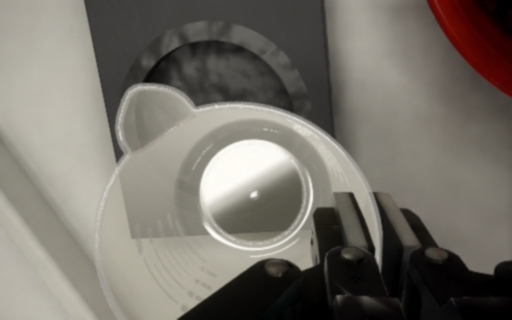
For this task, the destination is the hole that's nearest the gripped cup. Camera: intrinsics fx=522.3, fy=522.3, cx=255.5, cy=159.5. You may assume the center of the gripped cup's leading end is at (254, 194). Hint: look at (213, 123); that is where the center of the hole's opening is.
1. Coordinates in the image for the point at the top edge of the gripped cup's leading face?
(254, 130)
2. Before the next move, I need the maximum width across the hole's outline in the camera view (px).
164 px
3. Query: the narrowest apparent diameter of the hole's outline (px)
154 px
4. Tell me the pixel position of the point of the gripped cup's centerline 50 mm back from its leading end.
(245, 219)
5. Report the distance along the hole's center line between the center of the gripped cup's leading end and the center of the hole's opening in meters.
0.0071 m
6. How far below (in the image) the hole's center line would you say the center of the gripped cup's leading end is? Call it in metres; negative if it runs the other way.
0.0298
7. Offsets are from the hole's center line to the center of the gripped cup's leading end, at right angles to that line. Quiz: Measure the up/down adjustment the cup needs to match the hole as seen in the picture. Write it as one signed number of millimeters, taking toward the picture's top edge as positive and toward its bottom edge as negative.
+29.8 mm
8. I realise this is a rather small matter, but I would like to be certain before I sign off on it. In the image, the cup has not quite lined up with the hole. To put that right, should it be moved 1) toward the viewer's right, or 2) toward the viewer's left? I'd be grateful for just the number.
2
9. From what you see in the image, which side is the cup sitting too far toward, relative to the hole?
The right
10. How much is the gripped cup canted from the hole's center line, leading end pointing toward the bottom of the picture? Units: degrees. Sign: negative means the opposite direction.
10
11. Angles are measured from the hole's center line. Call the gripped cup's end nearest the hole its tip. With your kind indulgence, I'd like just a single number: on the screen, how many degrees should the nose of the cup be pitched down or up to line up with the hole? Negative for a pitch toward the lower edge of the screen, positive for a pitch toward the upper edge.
+10°
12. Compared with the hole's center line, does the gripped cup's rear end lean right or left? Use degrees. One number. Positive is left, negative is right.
-5
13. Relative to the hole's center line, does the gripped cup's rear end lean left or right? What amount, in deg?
right, 5 degrees
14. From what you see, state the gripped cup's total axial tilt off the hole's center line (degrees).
11 degrees
